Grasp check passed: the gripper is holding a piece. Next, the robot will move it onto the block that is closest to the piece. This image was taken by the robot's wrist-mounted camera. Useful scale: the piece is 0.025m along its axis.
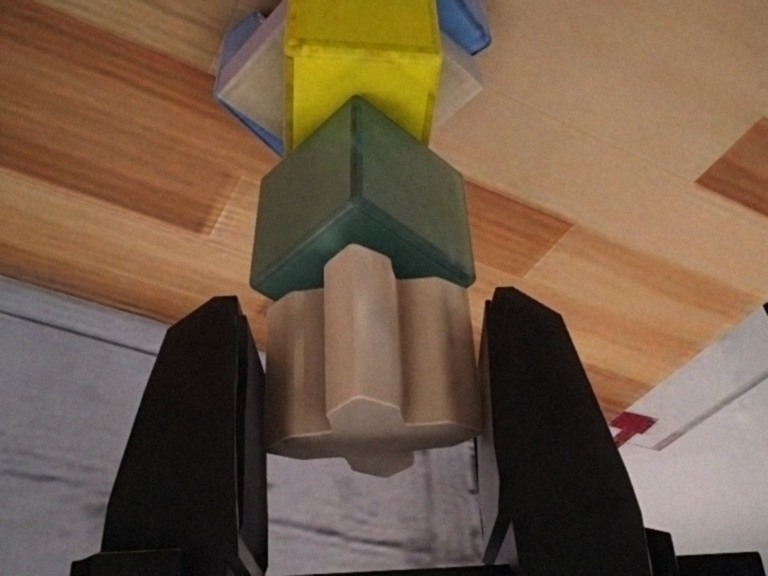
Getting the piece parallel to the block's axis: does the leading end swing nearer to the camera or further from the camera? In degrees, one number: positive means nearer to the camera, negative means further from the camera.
-10.9
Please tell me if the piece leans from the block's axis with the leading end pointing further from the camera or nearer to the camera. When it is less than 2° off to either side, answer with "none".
Nearer
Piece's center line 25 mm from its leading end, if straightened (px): (369, 428)
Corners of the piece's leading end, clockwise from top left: (264, 309), (351, 240), (472, 288), (379, 346)
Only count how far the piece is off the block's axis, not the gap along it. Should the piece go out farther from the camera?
Yes
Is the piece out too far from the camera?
No
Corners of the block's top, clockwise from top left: (245, 290), (356, 199), (480, 283), (368, 358)
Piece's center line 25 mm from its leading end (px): (373, 442)
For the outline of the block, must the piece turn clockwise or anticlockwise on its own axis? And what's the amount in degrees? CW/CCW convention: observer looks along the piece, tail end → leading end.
Clockwise, 5.8°
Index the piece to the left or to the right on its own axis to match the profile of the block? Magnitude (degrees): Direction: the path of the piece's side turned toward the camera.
Right, 5.8°
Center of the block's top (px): (363, 286)
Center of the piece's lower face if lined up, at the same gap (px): (363, 319)
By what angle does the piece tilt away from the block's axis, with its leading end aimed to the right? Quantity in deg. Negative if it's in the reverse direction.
-1.2
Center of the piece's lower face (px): (367, 299)
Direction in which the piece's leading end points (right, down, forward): [-0.05, -0.86, 0.52]
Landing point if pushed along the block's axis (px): (366, 266)
